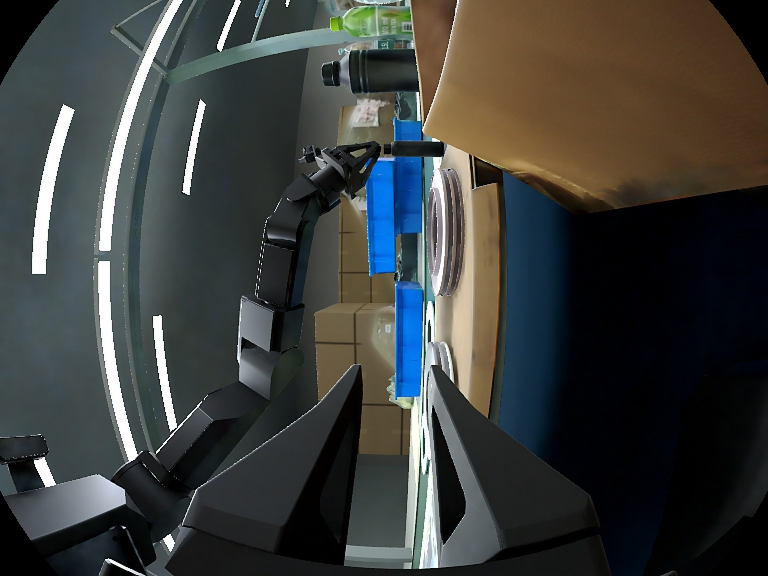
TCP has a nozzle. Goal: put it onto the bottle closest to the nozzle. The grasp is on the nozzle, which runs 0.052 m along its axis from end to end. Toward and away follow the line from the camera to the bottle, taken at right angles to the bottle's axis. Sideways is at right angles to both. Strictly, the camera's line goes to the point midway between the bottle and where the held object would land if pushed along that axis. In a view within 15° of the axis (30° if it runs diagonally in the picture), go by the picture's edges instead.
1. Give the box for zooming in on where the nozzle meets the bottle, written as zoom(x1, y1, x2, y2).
zoom(320, 90, 420, 190)
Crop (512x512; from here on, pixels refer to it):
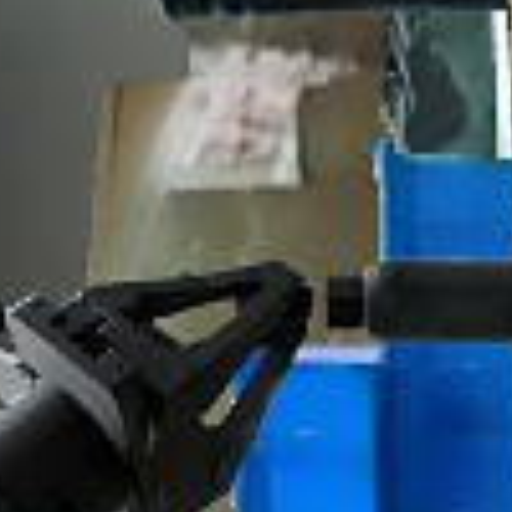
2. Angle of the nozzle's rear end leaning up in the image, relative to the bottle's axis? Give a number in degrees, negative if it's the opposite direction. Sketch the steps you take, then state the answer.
Leading end at [298, 311]
50 mm back along its center line: [185, 277]
If it were straight, that would be at [166, 316]
The difference has a component of 38.5 px up in the image
At about 2.51 px/mm, that's 38.5 / 2.51 = 15.3 mm
Its rear end leans asin(15.3 / 50) = 18° that way, so its leading end points down in the image
Answer: 18
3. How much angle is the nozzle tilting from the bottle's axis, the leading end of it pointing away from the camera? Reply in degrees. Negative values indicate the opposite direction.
-21
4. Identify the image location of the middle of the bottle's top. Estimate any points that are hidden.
[326, 302]
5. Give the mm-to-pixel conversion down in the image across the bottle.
2.6
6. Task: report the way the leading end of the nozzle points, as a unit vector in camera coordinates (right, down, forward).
[0.88, 0.42, -0.20]
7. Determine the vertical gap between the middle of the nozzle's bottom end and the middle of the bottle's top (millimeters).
11.3 mm
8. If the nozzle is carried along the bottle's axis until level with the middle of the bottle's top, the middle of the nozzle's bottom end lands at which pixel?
[328, 310]
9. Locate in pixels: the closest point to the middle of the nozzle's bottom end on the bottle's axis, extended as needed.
[296, 303]
